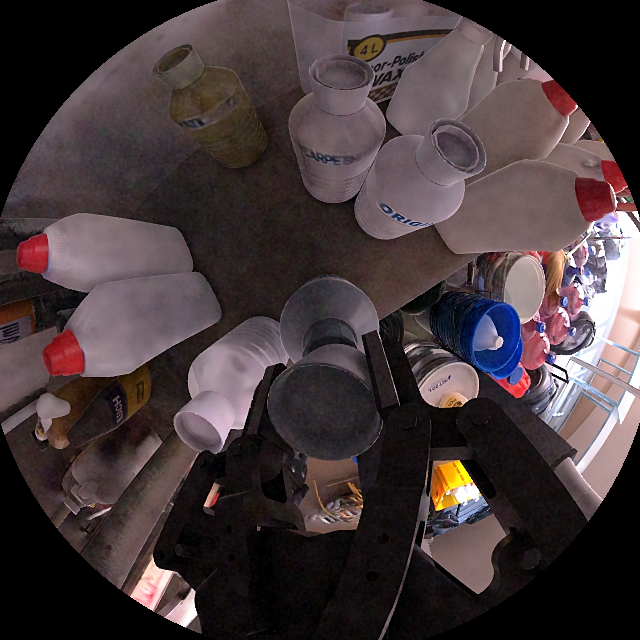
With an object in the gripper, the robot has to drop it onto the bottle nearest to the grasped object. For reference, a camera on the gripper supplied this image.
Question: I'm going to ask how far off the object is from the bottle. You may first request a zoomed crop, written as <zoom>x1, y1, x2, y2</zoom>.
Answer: <zoom>260, 300, 410, 450</zoom>
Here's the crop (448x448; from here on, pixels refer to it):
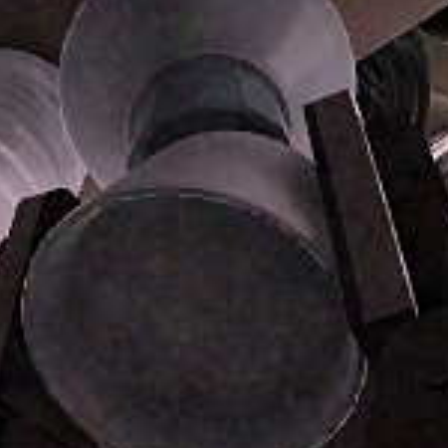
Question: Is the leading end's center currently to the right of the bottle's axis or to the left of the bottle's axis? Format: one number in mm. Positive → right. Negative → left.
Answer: 3
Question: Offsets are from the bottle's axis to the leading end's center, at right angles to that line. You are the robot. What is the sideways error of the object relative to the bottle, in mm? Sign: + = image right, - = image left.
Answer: +3 mm
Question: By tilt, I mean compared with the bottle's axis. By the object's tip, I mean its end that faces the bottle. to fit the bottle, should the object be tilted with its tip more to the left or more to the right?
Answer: left
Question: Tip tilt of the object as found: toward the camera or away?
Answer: As found, the tip is tilted 5.5° away from the camera.
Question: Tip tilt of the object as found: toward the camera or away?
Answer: As found, the tip is tilted 5.5° away from the camera.
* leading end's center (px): (233, 243)
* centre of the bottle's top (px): (213, 184)
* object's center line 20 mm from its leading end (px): (207, 302)
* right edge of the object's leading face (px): (353, 241)
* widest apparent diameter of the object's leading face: 235 px
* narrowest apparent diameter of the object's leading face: 211 px
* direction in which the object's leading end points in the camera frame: [0.24, -0.15, 0.96]
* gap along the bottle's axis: 23 mm
